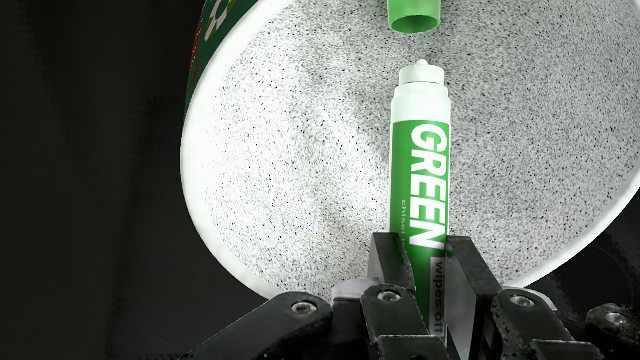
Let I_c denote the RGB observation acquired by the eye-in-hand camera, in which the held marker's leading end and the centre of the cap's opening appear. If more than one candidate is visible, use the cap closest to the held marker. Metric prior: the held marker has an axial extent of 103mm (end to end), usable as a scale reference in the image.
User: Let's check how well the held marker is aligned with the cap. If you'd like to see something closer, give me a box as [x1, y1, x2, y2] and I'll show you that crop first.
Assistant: [300, 0, 540, 240]
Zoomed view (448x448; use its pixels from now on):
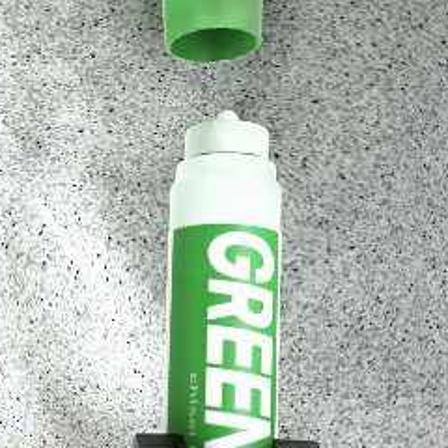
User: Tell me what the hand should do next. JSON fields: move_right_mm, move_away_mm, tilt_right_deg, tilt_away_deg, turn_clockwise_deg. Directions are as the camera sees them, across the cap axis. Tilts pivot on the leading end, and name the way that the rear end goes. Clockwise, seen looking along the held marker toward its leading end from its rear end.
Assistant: {"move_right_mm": -1.9, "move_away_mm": 0.2, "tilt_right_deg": 3, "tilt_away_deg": 0, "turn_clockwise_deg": 0}
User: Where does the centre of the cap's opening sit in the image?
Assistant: (213, 45)
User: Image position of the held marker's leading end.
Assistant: (227, 111)
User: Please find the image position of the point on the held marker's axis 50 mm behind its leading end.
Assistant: (219, 414)
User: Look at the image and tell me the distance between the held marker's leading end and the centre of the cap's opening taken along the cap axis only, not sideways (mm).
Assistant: 11.6 mm
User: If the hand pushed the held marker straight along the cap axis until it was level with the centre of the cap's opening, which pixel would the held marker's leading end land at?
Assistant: (224, 44)
